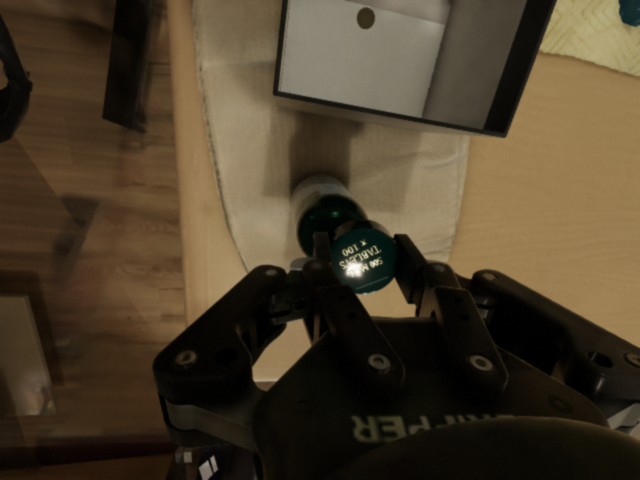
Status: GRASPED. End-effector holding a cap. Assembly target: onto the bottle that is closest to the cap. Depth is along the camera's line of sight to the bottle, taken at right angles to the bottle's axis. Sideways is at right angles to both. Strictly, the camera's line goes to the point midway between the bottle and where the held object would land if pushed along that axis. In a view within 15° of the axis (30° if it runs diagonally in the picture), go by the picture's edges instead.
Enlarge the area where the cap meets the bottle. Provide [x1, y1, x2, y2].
[270, 170, 420, 320]
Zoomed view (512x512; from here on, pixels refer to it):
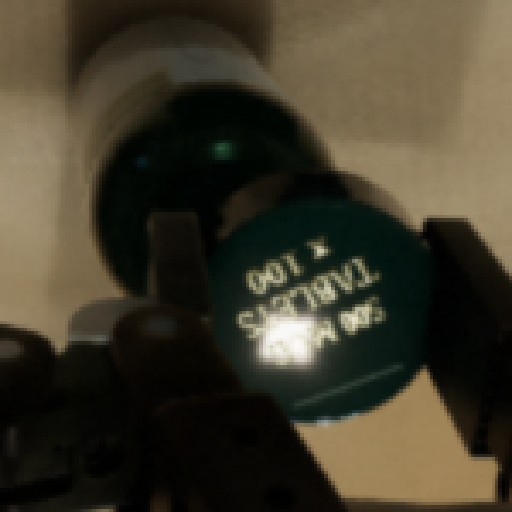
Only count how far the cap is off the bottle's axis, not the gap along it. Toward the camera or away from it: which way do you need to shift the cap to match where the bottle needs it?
Toward
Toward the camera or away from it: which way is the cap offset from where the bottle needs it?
Away
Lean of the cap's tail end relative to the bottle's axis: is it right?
No
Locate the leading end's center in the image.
(306, 279)
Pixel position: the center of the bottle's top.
(240, 263)
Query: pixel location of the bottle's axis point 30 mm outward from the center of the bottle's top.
(278, 344)
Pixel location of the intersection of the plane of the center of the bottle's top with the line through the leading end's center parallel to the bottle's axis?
(295, 262)
